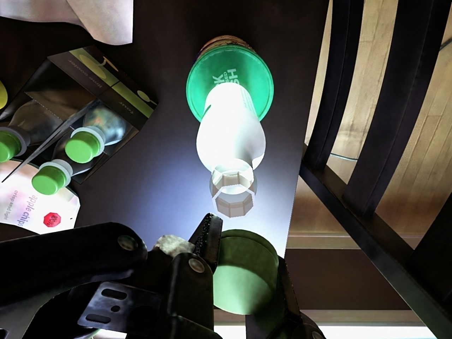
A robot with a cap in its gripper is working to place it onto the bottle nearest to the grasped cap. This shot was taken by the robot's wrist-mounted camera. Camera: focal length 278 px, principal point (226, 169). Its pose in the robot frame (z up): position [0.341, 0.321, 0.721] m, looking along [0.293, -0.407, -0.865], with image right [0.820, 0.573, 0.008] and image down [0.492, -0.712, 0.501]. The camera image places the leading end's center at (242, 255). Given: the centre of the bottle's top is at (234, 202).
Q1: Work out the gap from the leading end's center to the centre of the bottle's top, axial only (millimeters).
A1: 33.4 mm
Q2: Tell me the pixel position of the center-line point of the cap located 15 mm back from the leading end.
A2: (235, 288)
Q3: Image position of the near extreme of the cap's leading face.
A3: (241, 228)
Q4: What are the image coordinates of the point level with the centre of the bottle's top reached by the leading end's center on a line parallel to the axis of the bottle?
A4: (238, 203)
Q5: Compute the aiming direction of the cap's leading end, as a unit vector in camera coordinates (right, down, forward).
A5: [0.22, -0.50, 0.84]
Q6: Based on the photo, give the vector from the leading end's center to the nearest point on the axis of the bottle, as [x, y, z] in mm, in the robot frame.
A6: [-2.0, -0.9, 0.0]
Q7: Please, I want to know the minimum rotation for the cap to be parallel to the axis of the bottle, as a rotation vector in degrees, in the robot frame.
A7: [-8, 10, 0]
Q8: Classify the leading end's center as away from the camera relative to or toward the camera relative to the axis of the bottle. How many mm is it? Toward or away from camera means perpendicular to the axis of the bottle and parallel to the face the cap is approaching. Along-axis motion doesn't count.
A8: away, 0.6 mm
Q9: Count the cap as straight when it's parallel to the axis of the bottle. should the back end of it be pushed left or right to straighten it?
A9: right
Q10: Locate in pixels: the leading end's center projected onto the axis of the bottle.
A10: (237, 254)
